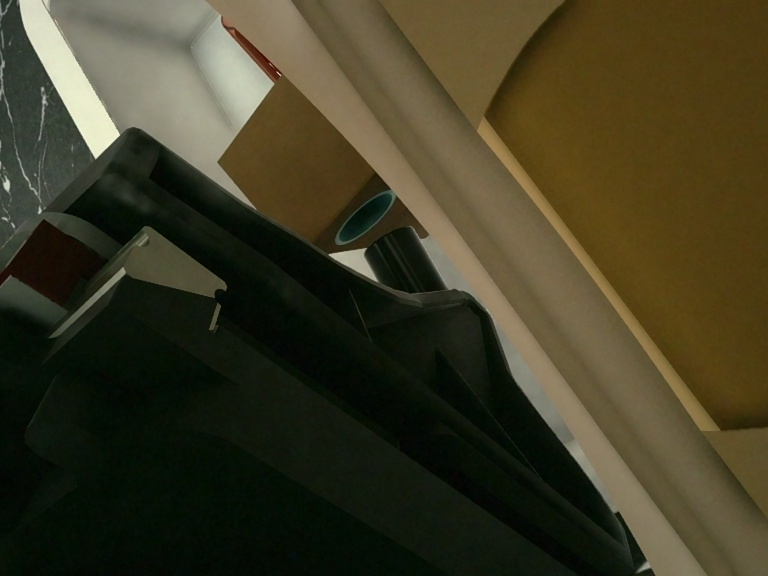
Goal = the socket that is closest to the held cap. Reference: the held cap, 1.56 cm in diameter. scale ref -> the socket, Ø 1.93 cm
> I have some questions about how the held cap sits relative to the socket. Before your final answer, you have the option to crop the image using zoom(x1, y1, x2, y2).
zoom(280, 130, 460, 310)
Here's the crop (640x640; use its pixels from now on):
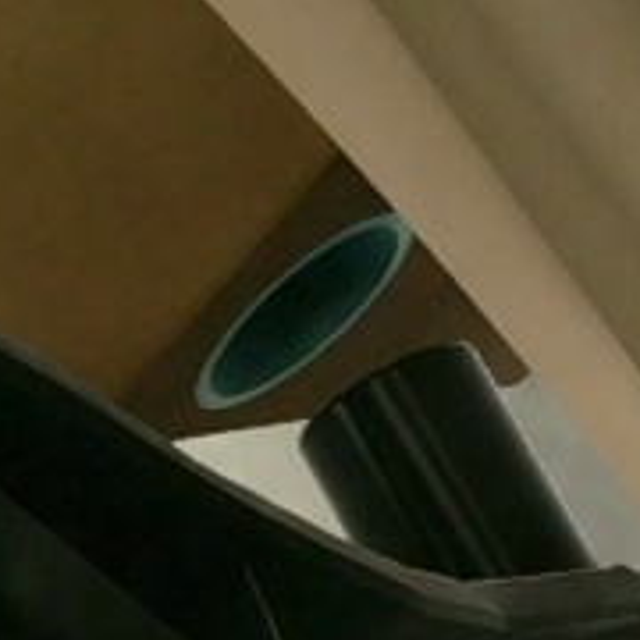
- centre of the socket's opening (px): (305, 312)
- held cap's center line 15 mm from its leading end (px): (478, 561)
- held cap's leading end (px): (383, 394)
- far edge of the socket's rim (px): (328, 338)
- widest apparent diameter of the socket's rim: 245 px
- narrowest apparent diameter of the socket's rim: 72 px
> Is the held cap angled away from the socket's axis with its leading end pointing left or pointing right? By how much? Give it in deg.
right, 11°
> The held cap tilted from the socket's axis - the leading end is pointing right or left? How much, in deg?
right, 11°
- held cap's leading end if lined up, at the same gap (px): (387, 405)
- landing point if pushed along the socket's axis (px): (300, 300)
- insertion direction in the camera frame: [-0.64, -0.74, 0.20]
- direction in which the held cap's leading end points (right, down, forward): [-0.48, -0.86, 0.20]
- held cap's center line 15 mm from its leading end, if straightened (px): (510, 539)
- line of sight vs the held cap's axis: 75°
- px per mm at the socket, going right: 12.7
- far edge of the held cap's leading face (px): (400, 414)
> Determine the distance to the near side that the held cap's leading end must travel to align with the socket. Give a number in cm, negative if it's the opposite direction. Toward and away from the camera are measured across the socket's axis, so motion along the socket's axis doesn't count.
-0.3
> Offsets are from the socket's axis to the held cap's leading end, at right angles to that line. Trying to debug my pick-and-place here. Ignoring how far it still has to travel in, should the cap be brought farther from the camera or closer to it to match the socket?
Farther
